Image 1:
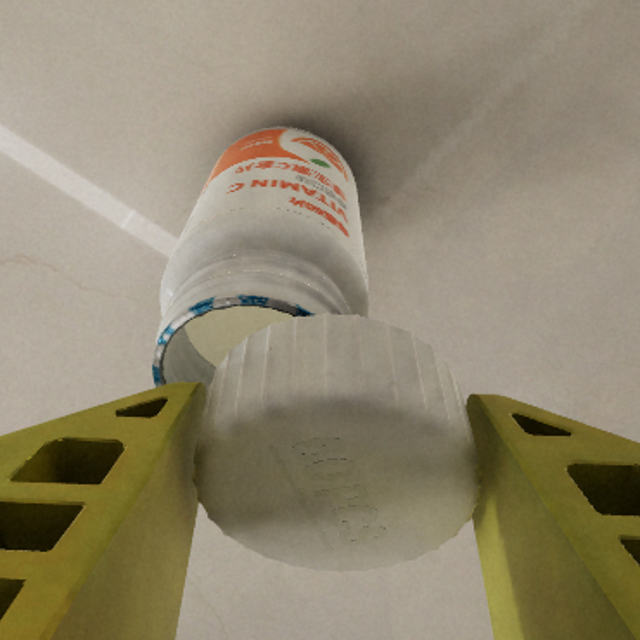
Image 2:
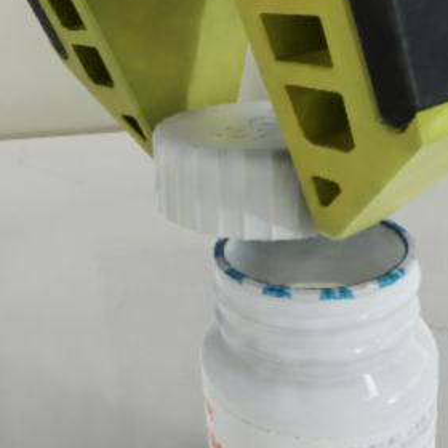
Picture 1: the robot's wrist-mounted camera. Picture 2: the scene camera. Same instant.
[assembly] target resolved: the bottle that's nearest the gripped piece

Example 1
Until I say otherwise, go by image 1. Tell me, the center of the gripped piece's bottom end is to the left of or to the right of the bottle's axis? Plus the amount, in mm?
14.1 mm right
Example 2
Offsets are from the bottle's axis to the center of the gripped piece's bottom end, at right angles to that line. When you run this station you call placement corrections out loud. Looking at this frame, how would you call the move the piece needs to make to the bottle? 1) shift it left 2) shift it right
1
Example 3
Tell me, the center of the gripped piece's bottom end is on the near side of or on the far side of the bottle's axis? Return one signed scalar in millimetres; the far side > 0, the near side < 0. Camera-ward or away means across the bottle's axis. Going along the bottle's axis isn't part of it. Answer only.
0.5
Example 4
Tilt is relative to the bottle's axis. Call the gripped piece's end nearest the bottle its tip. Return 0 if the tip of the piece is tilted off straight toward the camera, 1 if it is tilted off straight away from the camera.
0
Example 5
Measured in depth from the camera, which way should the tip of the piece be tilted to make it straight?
Away from the camera
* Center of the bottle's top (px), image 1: (251, 381)
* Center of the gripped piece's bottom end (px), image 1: (333, 409)
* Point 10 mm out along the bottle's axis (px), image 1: (244, 427)
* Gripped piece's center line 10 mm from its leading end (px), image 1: (334, 463)
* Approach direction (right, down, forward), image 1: [0.07, -0.43, 0.90]
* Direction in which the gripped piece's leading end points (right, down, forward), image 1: [0.06, -0.48, 0.87]
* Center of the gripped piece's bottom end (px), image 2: (265, 199)
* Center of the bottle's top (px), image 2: (312, 243)
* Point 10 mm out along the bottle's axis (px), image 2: (311, 190)
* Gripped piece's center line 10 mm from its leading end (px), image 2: (264, 149)
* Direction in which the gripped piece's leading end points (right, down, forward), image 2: [0.04, 0.95, 0.30]
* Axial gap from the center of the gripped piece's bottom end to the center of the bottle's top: 4.2 mm
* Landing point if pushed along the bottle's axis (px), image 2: (266, 218)
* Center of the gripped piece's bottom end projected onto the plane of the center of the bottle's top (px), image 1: (332, 391)
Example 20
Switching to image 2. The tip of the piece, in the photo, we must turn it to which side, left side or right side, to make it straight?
right
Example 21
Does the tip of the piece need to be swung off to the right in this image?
Yes.
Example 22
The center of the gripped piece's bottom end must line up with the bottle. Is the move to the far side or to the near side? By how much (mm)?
11.4 mm to the near side
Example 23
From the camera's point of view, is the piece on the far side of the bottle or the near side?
The far side
